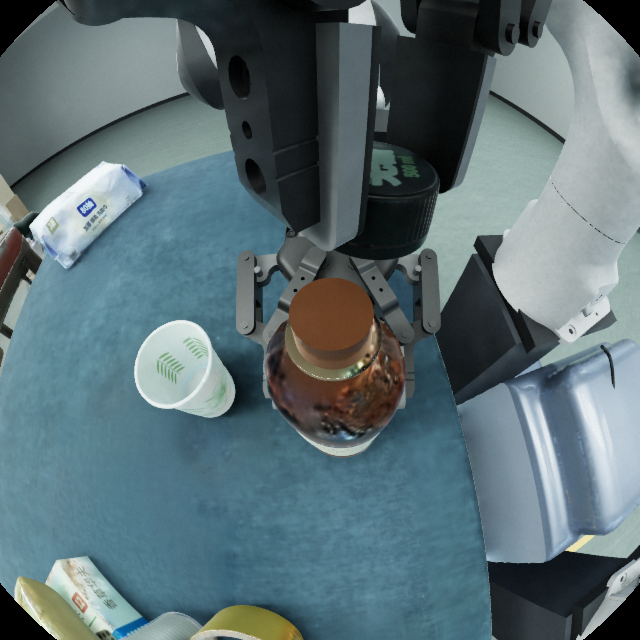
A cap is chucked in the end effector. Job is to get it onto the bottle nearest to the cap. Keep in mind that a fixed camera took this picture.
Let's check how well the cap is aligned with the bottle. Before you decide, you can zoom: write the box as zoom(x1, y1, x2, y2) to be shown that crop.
zoom(210, 90, 550, 430)
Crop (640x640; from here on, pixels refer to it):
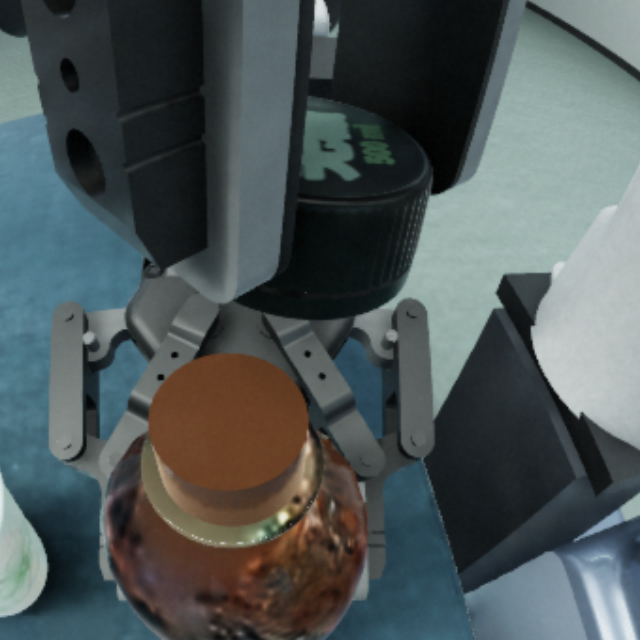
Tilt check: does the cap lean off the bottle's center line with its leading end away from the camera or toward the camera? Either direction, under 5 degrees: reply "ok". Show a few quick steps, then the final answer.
If it were straight, the cap would be seen about 51° from end-on
It's seen about 54° from end-on
Its back end leans 54 - 51 = 3° away from the camera, so its leading end points toward the camera
=> ok
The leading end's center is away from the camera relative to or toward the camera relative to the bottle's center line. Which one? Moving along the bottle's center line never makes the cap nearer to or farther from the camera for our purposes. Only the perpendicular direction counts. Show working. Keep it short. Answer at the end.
Leading end at (297,242), bottle at (228,416)
Gap along the axis ≈ 24.1 mm
Pushed straight on, it lands at (286,353)
Its miss has a component of 65.6 px away from the camera
Scale that way ≈ 5.04 px/mm
Offset = 65.6 / 5.04 = 13.0 mm
=> away
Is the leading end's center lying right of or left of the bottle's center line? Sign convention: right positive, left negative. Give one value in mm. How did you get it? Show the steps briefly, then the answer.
Leading end at (297,242), bottle at (228,416)
Gap along the axis ≈ 24.1 mm
Pushed straight on, it lands at (286,353)
Its miss has a component of 54.4 px right
Scale that way ≈ 6.2 px/mm
Offset = 54.4 / 6.2 = 8.8 mm
=> 8.8
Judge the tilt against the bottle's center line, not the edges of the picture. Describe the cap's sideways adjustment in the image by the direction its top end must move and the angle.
Left, 2°
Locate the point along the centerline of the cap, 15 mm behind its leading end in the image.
(310,143)
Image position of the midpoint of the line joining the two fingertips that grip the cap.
(316,151)
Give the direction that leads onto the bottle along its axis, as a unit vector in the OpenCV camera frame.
[0.05, 0.50, 0.86]
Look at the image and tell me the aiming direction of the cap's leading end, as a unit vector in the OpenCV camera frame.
[0.01, 0.55, 0.84]
